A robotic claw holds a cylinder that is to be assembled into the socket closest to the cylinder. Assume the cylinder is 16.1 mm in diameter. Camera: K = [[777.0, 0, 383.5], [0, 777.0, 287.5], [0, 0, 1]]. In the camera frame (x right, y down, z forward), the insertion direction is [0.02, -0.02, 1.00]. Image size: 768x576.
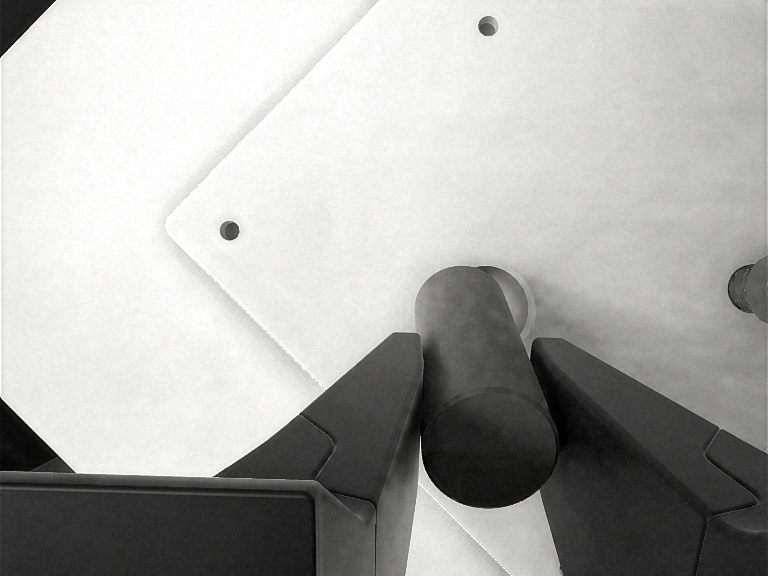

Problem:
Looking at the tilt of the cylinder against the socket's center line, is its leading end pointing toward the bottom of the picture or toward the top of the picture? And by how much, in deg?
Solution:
17 degrees up

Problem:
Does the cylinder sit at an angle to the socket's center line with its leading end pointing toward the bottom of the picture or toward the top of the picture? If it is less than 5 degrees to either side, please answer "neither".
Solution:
Up

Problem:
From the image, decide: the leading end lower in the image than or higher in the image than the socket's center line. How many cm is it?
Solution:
0.08 cm higher

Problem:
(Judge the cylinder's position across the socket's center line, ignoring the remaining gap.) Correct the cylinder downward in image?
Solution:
Yes

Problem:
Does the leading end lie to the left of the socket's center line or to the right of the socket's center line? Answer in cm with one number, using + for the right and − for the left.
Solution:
-0.60
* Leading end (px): (460, 308)
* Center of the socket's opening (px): (488, 311)
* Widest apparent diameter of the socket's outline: 92 px
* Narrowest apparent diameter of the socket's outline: 91 px
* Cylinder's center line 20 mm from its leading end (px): (469, 353)
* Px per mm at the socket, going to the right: 5.3
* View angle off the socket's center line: 7 degrees

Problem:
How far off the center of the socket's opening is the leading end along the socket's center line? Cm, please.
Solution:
Hard to tell when looking along the axis: about 0.40 to 1.90 cm. A side view would help.
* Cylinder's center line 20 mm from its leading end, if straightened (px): (470, 314)
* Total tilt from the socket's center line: 17 degrees
